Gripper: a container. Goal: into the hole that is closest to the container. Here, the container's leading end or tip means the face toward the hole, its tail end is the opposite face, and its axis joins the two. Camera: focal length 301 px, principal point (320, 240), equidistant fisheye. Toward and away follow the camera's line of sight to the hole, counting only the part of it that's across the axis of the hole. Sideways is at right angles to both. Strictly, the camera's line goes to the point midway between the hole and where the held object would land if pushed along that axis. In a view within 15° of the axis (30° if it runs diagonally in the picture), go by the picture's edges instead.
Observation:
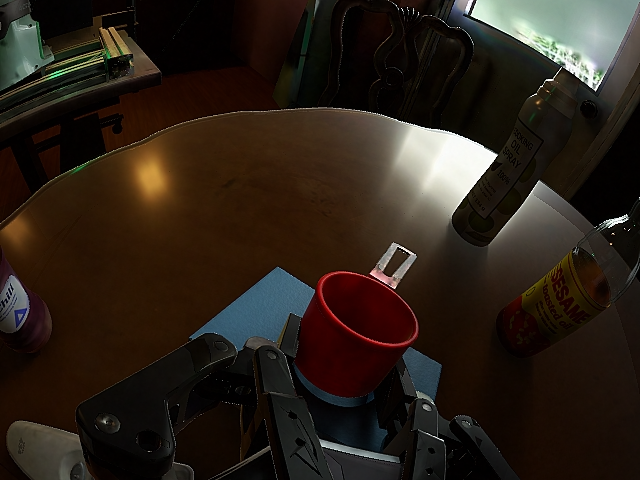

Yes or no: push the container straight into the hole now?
No. Swing the container's tail end 8.1° towards the camera, pivoting on its leading end. Shift the container 2.6 mm right and 7.6 mm away from the camera. Then slide it straight in.

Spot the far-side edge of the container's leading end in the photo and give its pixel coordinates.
(354, 334)

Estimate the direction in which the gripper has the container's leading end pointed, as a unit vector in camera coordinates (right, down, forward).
[-0.37, 0.84, 0.40]

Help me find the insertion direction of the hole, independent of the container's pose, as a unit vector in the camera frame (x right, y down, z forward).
[-0.32, 0.79, 0.52]

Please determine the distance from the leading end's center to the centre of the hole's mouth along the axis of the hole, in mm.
9.9 mm

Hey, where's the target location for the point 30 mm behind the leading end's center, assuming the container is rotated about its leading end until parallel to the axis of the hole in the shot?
(362, 321)

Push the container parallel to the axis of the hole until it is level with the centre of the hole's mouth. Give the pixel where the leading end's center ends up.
(330, 367)
